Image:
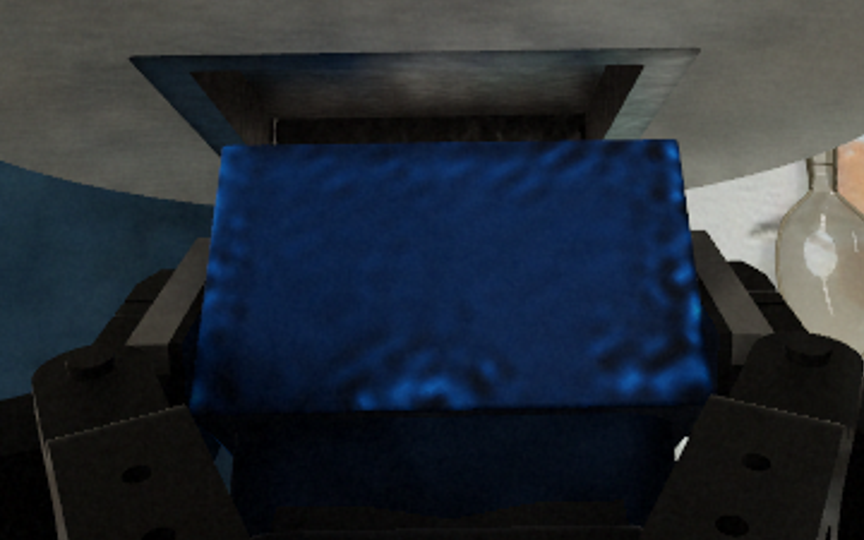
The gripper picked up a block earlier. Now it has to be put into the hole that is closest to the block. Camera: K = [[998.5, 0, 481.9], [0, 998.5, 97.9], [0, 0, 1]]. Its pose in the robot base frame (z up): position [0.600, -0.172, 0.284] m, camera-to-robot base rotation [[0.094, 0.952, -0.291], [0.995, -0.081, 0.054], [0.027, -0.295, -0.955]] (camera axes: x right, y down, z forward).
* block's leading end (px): (454, 233)
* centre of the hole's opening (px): (424, 128)
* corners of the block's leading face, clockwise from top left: (220, 145), (679, 138), (620, 296), (290, 302)
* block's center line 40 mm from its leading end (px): (456, 491)
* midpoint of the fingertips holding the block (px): (454, 294)
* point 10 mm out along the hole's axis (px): (425, 185)
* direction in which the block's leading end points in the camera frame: [-0.02, -0.86, 0.51]
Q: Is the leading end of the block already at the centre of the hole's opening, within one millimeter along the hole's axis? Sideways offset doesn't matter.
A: no
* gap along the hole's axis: 19 mm
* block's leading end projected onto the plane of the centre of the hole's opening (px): (452, 122)
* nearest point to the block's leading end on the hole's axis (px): (425, 237)
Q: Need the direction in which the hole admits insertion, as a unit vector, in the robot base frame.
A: [-1.00, 0.07, 0.00]
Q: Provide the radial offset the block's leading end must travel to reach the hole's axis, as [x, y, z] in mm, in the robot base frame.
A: [-0.3, -4.7, -3.2]
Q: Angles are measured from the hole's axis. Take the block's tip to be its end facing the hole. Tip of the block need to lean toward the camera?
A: Yes
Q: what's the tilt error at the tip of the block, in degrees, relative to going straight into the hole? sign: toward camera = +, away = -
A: -14°
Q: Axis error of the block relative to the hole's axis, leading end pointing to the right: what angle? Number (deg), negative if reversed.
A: 1
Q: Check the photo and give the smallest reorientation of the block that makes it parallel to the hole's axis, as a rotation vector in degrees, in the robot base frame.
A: [1, 14, 0]
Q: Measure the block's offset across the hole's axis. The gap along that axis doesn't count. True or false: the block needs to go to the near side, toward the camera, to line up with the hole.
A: False
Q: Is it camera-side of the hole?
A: Yes.
